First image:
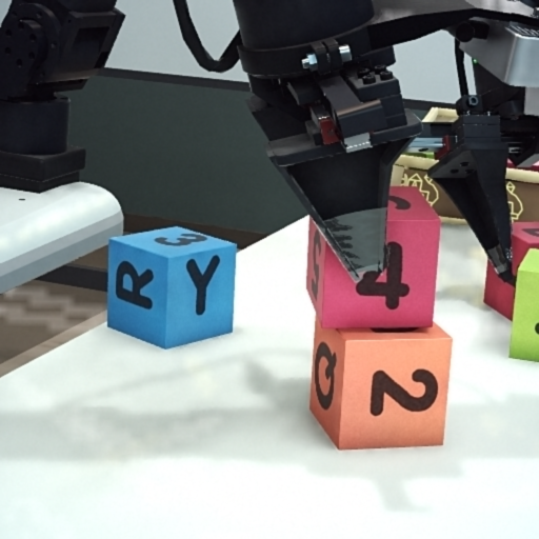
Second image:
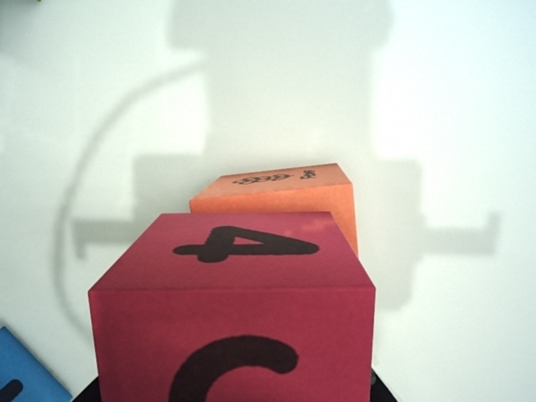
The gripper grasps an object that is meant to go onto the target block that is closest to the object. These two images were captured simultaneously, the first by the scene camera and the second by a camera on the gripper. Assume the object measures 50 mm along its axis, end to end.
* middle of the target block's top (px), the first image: (382, 321)
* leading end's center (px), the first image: (367, 307)
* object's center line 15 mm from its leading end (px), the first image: (369, 276)
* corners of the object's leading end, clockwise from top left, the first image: (305, 288), (409, 287), (432, 327), (321, 329)
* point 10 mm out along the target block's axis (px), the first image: (384, 300)
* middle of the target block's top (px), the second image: (278, 268)
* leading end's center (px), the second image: (247, 289)
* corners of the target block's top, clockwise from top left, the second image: (187, 199), (353, 182), (365, 334), (211, 345)
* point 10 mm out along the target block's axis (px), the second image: (276, 281)
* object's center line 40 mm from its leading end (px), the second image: (239, 375)
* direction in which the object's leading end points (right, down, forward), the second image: [-0.01, -0.24, 0.97]
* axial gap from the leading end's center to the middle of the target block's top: 3.9 mm
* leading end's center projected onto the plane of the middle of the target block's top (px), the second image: (249, 284)
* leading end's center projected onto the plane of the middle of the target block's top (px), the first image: (366, 315)

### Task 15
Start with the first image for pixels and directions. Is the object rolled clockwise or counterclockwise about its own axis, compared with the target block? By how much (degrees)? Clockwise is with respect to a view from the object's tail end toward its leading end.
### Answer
clockwise, 7°

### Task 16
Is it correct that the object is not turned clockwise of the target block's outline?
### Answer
No

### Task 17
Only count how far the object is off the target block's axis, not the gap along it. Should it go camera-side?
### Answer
Yes.

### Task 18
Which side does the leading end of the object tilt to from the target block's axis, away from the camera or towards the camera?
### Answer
away

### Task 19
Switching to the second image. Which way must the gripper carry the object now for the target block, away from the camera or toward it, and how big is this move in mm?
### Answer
Toward the camera, 7.4 mm.

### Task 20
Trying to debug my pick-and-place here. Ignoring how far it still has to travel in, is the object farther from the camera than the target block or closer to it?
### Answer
Farther
